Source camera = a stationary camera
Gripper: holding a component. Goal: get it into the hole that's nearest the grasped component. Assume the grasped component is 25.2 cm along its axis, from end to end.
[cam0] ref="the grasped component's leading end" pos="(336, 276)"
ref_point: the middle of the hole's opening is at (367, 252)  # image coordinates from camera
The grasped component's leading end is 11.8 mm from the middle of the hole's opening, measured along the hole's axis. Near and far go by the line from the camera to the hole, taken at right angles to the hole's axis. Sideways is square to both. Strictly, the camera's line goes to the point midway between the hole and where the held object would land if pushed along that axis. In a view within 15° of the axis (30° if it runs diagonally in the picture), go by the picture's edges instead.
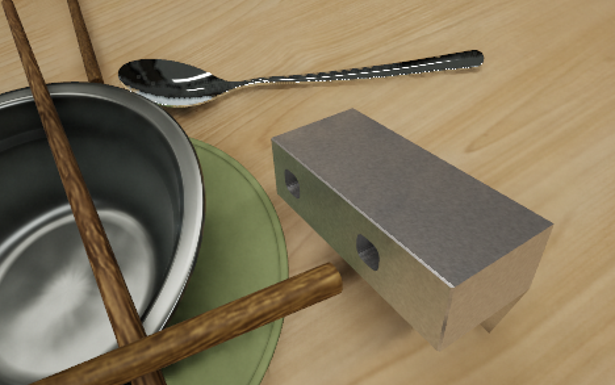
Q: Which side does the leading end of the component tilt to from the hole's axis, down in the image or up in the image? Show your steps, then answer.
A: Leading end at (336, 276)
50 mm back along its center line: (135, 359)
If it were straight, that would be at (141, 383)
The difference has a component of 23.8 px up in the image
At about 4.84 px/mm, that's 23.8 / 4.84 = 4.9 mm
Its rear end leans asin(4.9 / 50) = 6° that way, so its leading end points down in the image
=> Down

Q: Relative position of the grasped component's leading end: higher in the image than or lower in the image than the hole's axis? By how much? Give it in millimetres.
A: 1.7 mm lower

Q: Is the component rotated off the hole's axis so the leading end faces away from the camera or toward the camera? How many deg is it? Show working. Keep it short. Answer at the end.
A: If it were straight, the component would be seen about 67° from end-on
It's seen about 71° from end-on
Its rear end leans 71 - 67 = 4° away from the camera, so its leading end points toward the camera
=> 4° toward

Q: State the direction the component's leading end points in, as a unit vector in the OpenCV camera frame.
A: [0.91, -0.30, 0.30]

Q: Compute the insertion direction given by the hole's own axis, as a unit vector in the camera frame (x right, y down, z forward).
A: [0.85, -0.36, 0.39]

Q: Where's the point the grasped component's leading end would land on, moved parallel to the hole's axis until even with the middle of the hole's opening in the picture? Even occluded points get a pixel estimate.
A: (373, 256)

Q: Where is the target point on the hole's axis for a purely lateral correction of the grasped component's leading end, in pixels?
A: (331, 271)
